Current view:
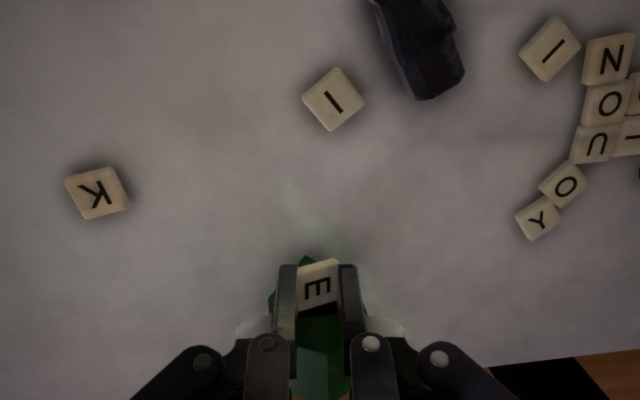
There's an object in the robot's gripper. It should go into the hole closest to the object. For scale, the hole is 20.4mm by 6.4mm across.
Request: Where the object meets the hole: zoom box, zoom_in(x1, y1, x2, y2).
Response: zoom_in(250, 250, 350, 350)
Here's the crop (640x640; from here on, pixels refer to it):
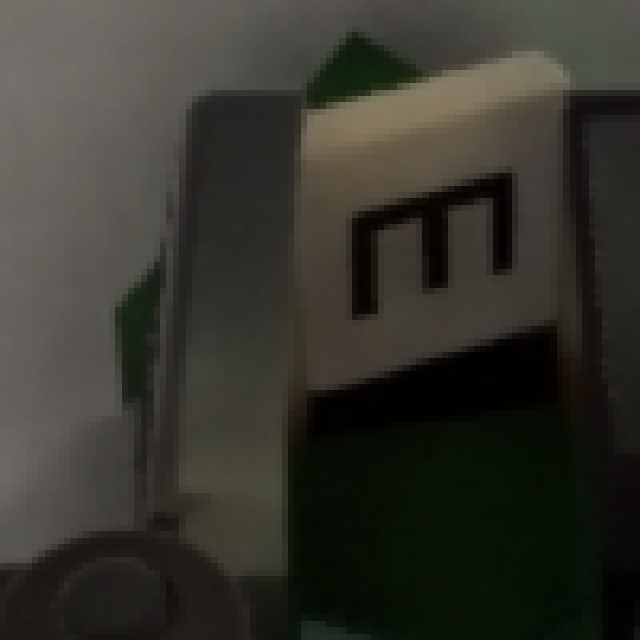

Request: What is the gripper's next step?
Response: Turn the object 15° clockwise, as seen from its back end. Then guide it straight in.

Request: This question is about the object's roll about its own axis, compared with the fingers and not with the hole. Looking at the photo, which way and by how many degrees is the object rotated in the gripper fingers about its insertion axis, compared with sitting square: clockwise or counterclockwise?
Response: counterclockwise, 23°

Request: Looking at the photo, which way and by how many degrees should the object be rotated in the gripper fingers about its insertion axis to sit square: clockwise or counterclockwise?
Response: clockwise, 23°
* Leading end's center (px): (430, 339)
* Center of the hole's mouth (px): (431, 383)
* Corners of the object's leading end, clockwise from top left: (279, 357), (545, 276), (578, 320), (306, 405)
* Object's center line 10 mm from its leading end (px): (428, 215)
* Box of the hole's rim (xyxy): [269, 328, 597, 441]
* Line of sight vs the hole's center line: 46°
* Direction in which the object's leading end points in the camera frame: [0.01, 0.88, 0.47]
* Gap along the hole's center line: 0.0039 m
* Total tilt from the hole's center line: 2°
